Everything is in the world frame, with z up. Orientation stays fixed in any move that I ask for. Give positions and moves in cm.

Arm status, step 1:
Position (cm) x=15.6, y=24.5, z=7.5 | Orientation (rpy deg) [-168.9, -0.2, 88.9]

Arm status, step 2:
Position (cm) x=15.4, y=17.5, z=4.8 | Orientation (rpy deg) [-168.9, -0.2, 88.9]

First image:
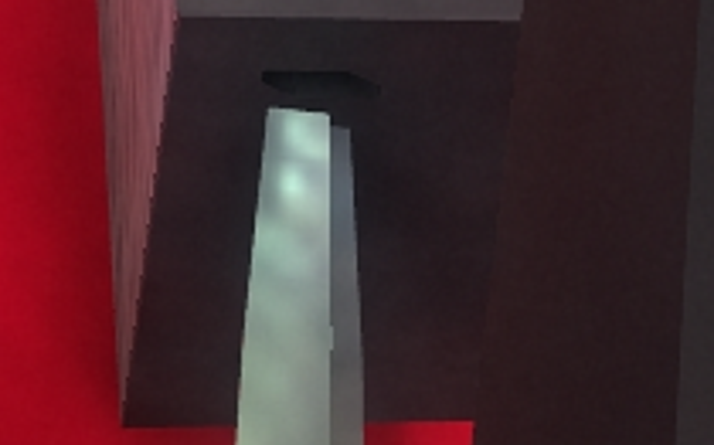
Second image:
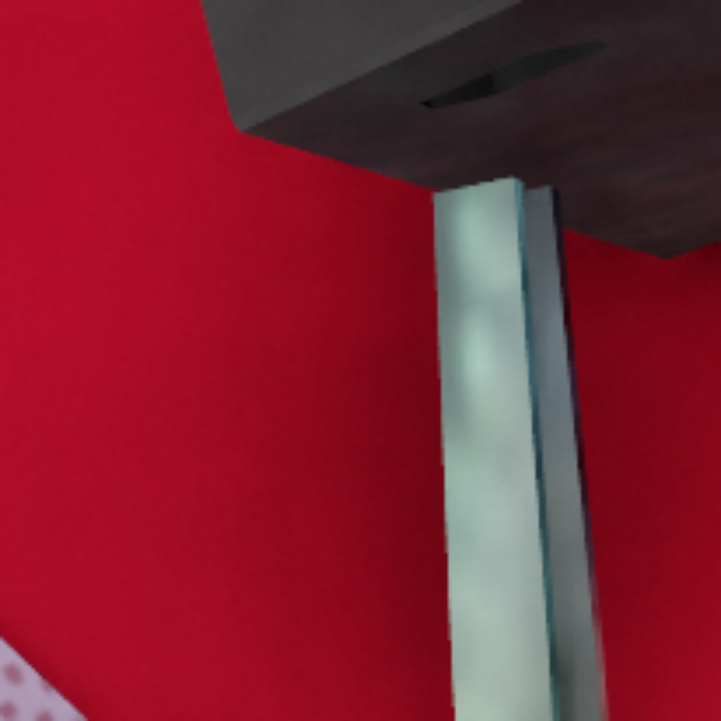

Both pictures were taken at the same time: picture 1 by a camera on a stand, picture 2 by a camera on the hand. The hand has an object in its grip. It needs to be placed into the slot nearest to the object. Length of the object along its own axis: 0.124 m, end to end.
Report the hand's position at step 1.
x=15.6, y=24.5, z=7.5

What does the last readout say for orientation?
[-168.9, -0.2, 88.9]
